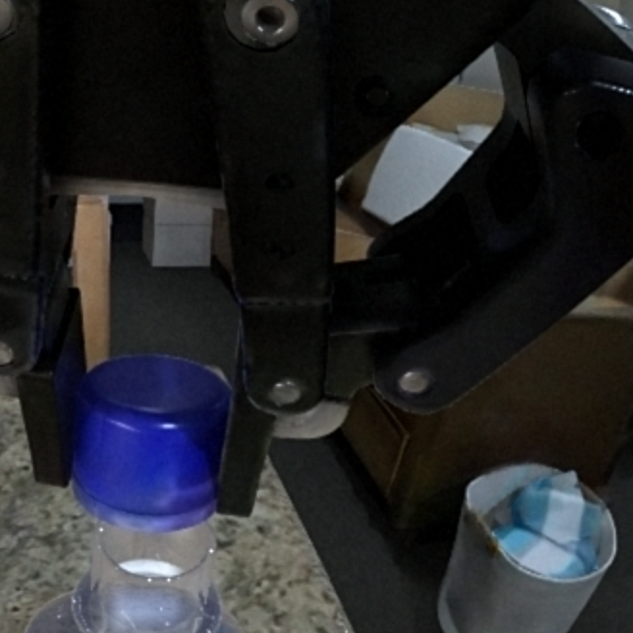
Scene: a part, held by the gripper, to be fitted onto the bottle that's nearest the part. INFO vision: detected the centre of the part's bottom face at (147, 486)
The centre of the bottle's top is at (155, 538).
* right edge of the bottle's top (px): (217, 544)
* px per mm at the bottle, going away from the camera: 3.4
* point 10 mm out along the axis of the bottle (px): (159, 500)
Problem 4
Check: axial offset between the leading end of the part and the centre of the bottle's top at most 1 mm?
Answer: no
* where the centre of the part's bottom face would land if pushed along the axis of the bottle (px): (144, 516)
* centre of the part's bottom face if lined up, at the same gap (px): (158, 508)
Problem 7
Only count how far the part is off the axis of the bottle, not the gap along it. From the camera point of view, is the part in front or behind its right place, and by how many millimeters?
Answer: Behind, 6.5 mm
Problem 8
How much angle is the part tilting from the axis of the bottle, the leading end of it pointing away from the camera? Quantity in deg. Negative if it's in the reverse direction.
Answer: -4
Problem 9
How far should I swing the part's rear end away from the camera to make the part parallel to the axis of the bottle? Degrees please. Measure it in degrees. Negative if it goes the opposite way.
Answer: -4
